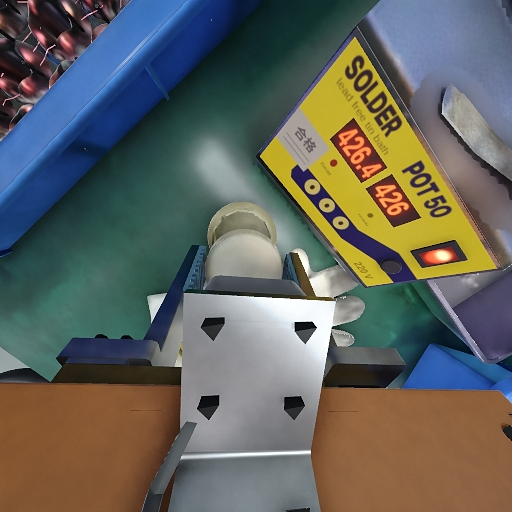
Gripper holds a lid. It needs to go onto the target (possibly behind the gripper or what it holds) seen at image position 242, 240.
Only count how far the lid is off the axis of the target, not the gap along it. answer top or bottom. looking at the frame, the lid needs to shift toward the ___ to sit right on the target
top
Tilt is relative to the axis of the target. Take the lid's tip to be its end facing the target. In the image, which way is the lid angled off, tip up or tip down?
Tip up
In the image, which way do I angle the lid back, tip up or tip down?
Tip down
